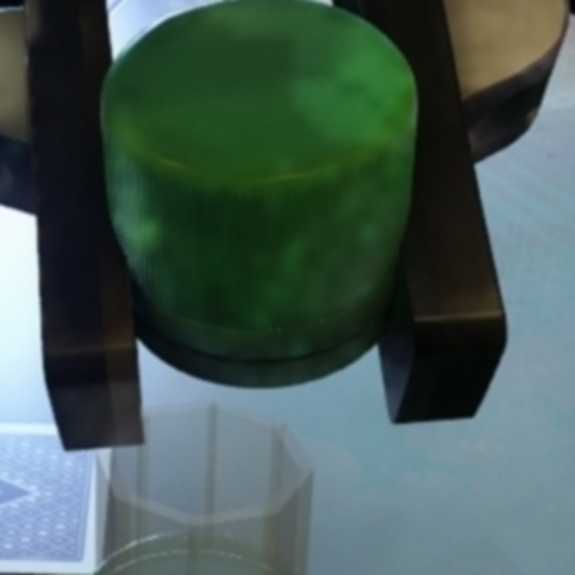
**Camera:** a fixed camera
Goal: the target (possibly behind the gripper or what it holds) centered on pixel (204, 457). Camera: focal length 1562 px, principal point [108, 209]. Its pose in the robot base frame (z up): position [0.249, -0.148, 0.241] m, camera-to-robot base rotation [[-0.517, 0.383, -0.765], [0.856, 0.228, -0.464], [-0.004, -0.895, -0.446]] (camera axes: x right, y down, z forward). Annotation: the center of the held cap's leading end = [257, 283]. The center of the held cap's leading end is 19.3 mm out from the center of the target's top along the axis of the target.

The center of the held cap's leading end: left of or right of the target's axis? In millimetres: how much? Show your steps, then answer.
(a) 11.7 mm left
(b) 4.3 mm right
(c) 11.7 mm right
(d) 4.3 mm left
Lower end at [257, 283], target at [204, 457]
Gap along the axis ≈ 19.3 mm
Pushed straight on, it lands at [249, 462]
Its miss has a component of 45.7 px right
Scale that way ≈ 10.63 px/mm
Offset = 45.7 / 10.63 = 4.3 mm
=> b
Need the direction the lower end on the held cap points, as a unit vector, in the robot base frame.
[-0.27, -0.09, -0.96]
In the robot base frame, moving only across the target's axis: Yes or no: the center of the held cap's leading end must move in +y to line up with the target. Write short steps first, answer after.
Move right ≈ -4.3 mm, along [-0.44, 0.90, 0.00]
Move away from the camera ≈ 0.4 mm, along [-0.90, -0.44, 0.00]
y: -4.3 × 0.9 + 0.4 × -0.44 = -4.0 mm
=> no
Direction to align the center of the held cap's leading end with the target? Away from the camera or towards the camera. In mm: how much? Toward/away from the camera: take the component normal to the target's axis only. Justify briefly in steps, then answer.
Lower end at [257, 283], target at [204, 457]
Gap along the axis ≈ 19.3 mm
Pushed straight on, it lands at [249, 462]
Its miss has a component of 2.7 px towards the camera
Scale that way ≈ 6.23 px/mm
Offset = 2.7 / 6.23 = 0.4 mm
=> 0.4 mm away
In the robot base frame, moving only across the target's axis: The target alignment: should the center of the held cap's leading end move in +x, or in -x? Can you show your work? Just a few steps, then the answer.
Move right ≈ -4.3 mm, along [-0.44, 0.90, 0.00]
Move away from the camera ≈ 0.4 mm, along [-0.90, -0.44, 0.00]
x: -4.3 × -0.44 + 0.4 × -0.9 = 1.5 mm
=> +x
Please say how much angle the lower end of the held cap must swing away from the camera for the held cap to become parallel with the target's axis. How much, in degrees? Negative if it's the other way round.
-17
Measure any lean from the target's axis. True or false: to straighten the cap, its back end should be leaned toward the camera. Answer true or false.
false
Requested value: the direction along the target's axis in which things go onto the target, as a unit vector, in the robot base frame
[0.00, 0.00, -1.00]
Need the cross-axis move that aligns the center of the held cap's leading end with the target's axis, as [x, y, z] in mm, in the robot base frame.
[1.5, -4.1, 0.0]
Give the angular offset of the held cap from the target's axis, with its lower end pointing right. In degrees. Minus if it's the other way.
2
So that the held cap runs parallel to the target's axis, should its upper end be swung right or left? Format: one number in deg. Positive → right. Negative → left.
2
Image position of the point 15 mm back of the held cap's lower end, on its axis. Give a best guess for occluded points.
[257, 155]
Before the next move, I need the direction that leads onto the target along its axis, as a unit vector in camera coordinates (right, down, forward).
[0.00, 0.90, 0.45]
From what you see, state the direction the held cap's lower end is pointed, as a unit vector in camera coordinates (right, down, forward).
[0.07, 0.73, 0.68]
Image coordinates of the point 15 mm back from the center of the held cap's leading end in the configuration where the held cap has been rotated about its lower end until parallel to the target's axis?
[264, 128]
